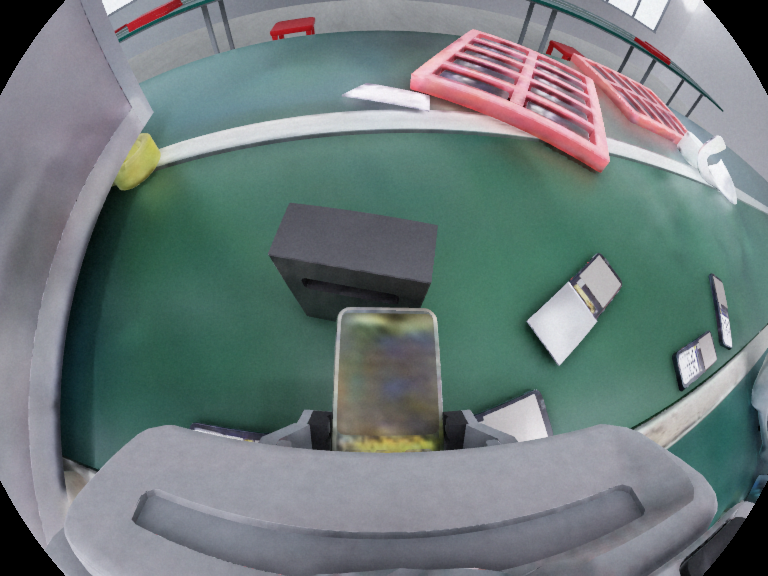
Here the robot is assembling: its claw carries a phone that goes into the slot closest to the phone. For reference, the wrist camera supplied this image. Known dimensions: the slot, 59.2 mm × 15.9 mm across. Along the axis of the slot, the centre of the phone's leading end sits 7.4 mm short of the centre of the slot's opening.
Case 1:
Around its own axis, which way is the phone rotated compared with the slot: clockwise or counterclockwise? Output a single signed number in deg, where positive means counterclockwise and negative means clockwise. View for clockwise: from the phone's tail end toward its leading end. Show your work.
Across its leading end, its midline runs from (343, 309) to (429, 310)
Matched to the slot, that would run from (343, 309) to (429, 310)
So it's rolled about 0°
So: 0

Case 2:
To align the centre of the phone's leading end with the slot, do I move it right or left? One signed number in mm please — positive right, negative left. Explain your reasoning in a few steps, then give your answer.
Leading end at (386, 310), slot at (349, 291)
Gap along the axis ≈ 7.4 mm
Pushed straight in, it lands at (389, 298)
Its miss has a component of 40.2 px right
Scale that way ≈ 1.7 px/mm
Offset = 40.2 / 1.7 = 23.6 mm
So: -23.6

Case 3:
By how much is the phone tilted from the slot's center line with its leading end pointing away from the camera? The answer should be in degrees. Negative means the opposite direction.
6

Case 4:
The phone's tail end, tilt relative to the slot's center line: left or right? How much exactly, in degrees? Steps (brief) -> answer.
Leading end at (386, 310)
50 mm back along its center line: (387, 397)
If it were straight, that would be at (370, 396)
The difference has a component of 16.2 px right
At about 1.9 px/mm, that's 16.2 / 1.9 = 8.5 mm
Its tail end leans asin(8.5 / 50) = 10° that way, so its leading end points left
So: Right, 10°

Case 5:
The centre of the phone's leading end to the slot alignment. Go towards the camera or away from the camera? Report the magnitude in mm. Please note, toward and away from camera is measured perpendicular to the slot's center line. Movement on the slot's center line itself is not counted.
Away, 3.1 mm

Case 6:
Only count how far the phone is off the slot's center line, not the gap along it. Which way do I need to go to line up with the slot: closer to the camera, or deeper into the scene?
Deeper into the scene.
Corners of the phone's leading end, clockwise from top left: (342, 305), (431, 306), (427, 314), (344, 313)
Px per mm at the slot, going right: 1.7
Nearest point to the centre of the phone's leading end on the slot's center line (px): (346, 303)
